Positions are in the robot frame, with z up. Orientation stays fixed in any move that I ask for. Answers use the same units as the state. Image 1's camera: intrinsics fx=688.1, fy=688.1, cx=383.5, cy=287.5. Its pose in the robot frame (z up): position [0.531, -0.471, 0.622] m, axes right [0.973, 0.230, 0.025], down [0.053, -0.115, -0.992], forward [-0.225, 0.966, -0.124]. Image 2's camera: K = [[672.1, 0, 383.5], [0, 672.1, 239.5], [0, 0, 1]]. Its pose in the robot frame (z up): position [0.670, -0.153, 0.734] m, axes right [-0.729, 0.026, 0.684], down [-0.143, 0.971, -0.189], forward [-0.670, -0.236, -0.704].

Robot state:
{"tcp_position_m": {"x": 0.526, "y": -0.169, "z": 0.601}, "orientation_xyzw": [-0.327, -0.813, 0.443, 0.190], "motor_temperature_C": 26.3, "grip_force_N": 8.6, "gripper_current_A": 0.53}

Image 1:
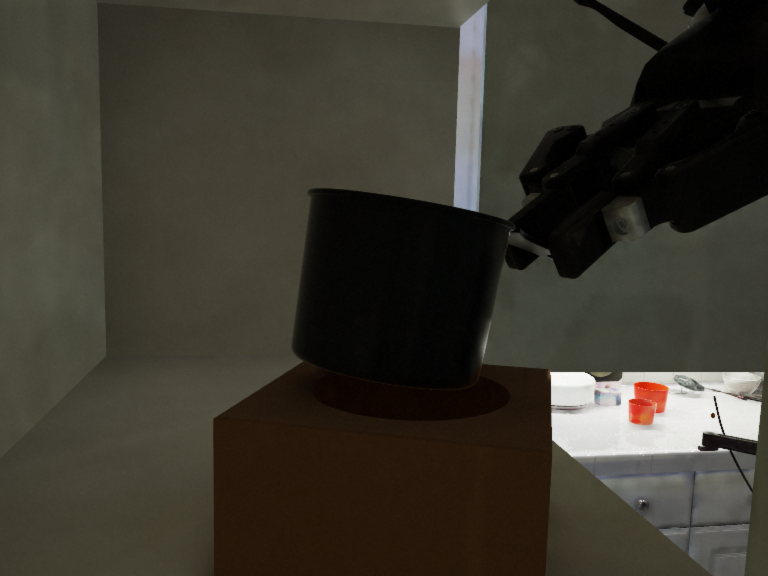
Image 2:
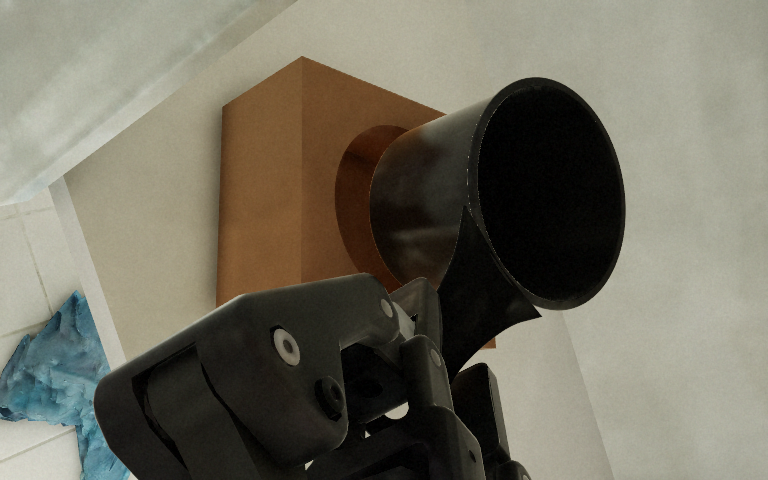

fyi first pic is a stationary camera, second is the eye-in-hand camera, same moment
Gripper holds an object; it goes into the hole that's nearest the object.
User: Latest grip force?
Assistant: 8.6 N
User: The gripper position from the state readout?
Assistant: {"x": 0.526, "y": -0.169, "z": 0.601}
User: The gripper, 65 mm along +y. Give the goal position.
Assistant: {"x": 0.526, "y": -0.104, "z": 0.601}
